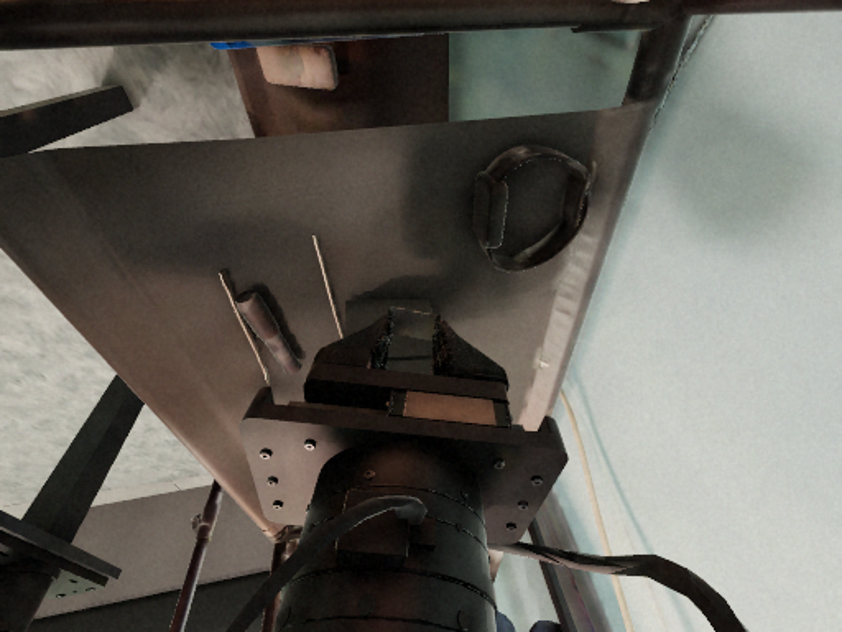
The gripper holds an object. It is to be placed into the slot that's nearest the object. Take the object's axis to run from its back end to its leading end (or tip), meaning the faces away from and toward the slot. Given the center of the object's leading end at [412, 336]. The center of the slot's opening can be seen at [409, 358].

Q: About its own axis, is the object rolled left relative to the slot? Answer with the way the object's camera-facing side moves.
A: yes
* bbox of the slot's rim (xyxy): [384, 355, 434, 361]
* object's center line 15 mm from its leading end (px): [414, 317]
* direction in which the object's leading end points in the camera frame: [-0.11, 0.78, 0.62]
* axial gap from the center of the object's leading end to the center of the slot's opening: 18.8 mm
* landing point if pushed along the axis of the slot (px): [409, 358]
